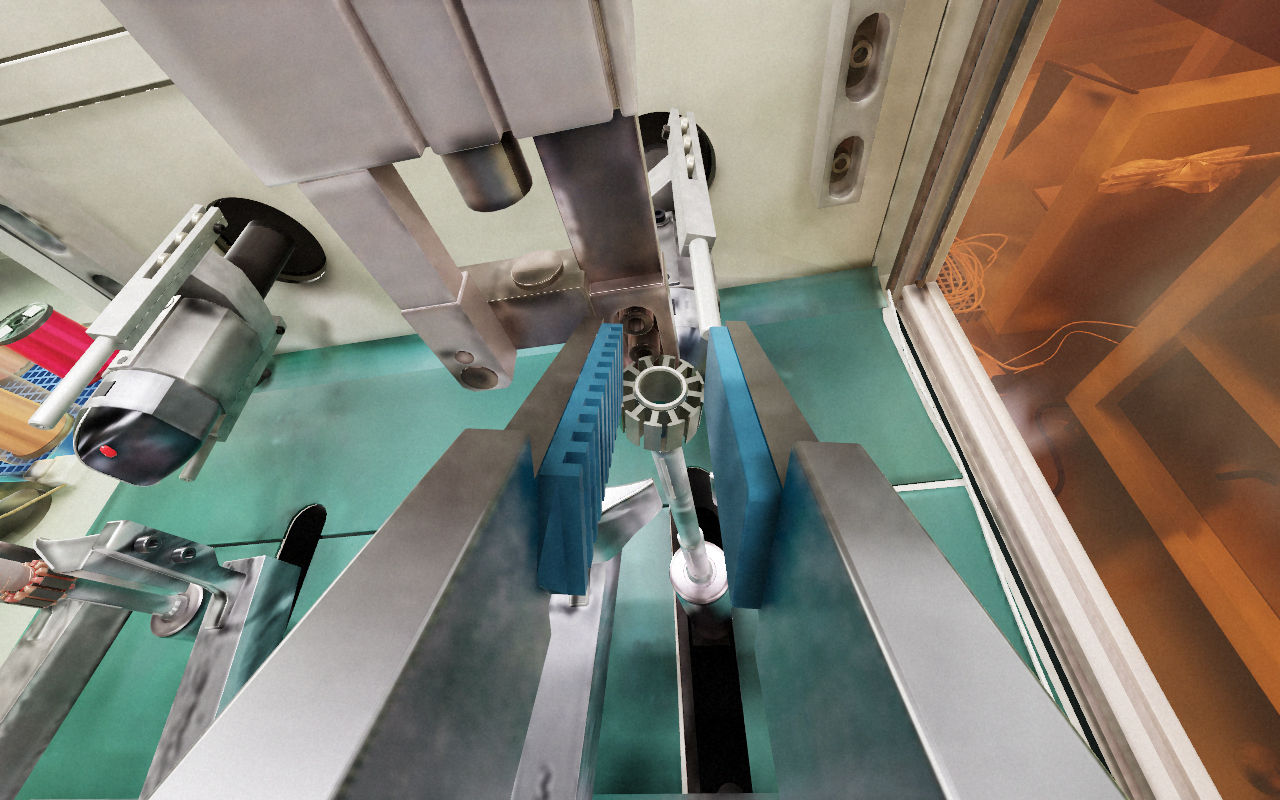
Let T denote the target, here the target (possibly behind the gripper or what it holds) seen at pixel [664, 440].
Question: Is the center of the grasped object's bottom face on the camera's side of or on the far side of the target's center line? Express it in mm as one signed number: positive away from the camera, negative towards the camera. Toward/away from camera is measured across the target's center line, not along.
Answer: -0.4

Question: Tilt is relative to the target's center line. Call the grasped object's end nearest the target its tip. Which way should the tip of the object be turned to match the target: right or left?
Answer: Right
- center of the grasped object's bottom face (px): (658,417)
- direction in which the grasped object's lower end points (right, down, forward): [0.00, 0.57, 0.82]
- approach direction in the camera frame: [0.17, 0.55, 0.82]
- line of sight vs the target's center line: 30 deg
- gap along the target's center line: 10.8 mm
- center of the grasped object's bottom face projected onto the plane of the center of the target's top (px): (665,441)
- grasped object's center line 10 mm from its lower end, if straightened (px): (651,391)
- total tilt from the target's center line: 10 deg
